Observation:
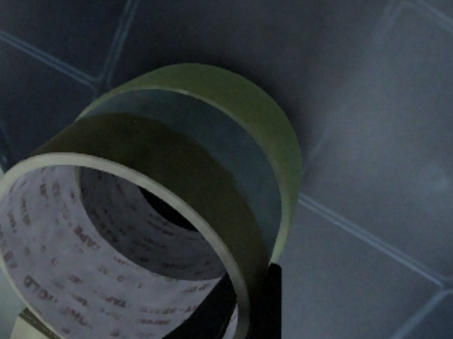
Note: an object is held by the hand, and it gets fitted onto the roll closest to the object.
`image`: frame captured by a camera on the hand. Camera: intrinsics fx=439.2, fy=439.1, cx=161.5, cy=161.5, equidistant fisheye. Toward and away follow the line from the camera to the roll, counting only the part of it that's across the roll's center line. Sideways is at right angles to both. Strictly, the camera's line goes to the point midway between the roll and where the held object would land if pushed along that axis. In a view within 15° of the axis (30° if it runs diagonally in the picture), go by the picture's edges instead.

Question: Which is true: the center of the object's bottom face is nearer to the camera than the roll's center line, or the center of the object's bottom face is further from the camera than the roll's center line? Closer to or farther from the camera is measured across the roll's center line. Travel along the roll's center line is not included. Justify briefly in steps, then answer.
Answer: Leading end at [166, 199], roll at [163, 208]
Gap along the axis ≈ 5.3 mm
Pushed straight on, it lands at [171, 193]
Its miss has a component of 17.2 px nearer to the camera
Scale that way ≈ 2.14 px/mm
Offset = 17.2 / 2.14 = 8.0 mm
So: nearer
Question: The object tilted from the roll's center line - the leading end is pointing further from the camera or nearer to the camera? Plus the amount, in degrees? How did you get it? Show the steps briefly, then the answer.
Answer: If it were straight, the object would be seen about 35° from end-on
It's seen about 40° from end-on
Its tail end leans 40 - 35 = 5° further from the camera, so its leading end points nearer to the camera
So: 5 degrees nearer
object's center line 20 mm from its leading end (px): [144, 230]
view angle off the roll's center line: 36 degrees
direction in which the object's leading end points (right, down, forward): [0.38, -0.45, 0.81]
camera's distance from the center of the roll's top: 17.1 cm
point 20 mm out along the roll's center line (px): [142, 234]
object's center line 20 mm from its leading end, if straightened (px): [144, 225]
